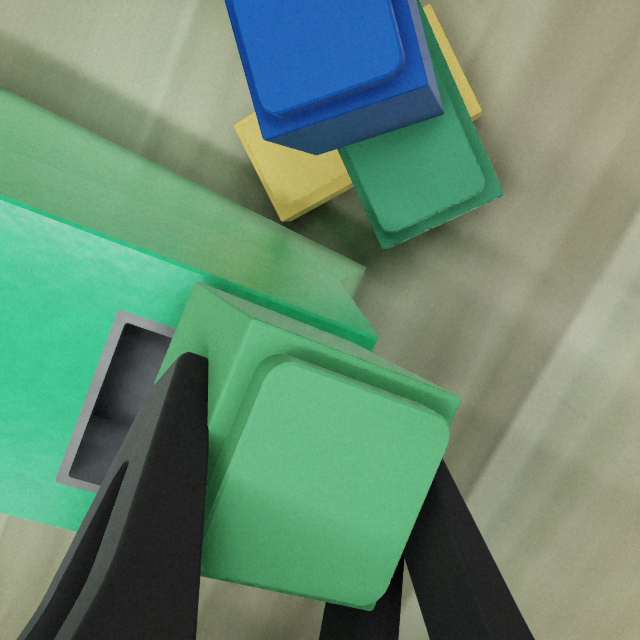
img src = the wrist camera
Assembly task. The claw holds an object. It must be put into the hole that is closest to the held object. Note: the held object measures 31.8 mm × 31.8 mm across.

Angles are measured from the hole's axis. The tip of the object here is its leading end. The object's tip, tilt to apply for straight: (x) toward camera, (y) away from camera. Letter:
x

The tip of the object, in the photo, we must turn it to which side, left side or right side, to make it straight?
right

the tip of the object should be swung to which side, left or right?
right

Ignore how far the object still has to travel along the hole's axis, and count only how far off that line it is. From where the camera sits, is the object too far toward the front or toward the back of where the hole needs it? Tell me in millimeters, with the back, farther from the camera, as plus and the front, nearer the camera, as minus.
-9.2 mm

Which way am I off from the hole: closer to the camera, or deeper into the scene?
Closer to the camera.

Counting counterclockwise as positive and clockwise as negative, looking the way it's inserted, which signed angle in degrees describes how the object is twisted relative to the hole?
-2°

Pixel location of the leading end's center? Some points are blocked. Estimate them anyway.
(243, 393)

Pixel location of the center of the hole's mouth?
(181, 428)

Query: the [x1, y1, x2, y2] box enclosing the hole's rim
[67, 322, 295, 521]

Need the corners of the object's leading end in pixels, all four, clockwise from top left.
(195, 280), (351, 341), (287, 495), (125, 451)

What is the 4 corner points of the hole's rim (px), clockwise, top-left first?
(125, 322), (295, 380), (231, 521), (67, 476)

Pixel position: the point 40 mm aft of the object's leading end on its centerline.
(322, 482)

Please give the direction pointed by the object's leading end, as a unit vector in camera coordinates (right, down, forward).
[-0.35, -0.17, 0.92]

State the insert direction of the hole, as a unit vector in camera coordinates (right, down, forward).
[-0.16, -0.32, 0.94]

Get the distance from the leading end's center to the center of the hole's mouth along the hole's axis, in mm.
5.0 mm

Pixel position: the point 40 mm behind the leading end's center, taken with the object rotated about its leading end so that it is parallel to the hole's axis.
(259, 531)

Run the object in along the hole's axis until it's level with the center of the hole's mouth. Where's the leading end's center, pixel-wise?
(242, 382)
